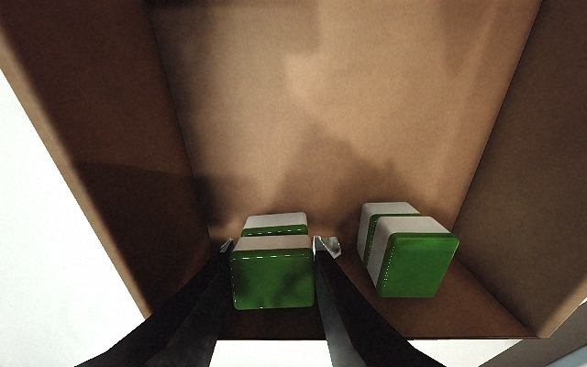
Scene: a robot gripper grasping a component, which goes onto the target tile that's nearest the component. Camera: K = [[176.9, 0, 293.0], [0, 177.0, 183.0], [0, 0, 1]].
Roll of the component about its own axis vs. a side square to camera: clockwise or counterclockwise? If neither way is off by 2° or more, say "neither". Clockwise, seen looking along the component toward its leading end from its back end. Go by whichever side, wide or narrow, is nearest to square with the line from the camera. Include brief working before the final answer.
Across its leading end, its midline runs from [241, 259] to [309, 256]
Square to the camera, that would run from [241, 254] to [309, 261]
So it's rolled about 9° counterclockwise
Answer: Counterclockwise
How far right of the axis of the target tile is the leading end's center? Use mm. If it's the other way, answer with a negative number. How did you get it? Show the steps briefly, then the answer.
Leading end at [275, 257], target tile at [276, 251]
Gap along the axis ≈ 5.7 mm
Pushed straight on, it lands at [276, 251]
Its miss has a component of 0.1 px right
Scale that way ≈ 1.5 px/mm
Offset = 0.1 / 1.5 = 0.1 mm
Answer: 0.1
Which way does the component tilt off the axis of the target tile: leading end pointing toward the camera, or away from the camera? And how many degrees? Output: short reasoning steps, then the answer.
If it were straight, the component would be seen about 46° from end-on
It's seen about 35° from end-on
Its back end leans 46 - 35 = 11° toward the camera, so its leading end points away from the camera
Answer: Away, 11°
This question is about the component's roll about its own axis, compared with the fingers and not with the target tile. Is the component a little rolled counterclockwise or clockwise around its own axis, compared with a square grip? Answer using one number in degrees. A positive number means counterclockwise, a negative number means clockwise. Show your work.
Across its leading end, its midline runs from [241, 259] to [309, 256]
Square in the fingers, that would run from [241, 259] to [309, 256]
So it's rolled about 0°
Answer: 0
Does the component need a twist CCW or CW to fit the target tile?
It needs a 3° twist CCW.
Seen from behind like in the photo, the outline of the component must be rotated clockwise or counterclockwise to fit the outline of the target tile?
counterclockwise
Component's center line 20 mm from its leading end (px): [273, 281]
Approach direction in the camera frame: [0.01, -0.40, 0.92]
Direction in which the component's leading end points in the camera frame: [-0.02, -0.20, 0.98]
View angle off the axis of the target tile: 45°
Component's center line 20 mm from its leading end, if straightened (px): [272, 287]
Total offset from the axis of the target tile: 0.2 mm
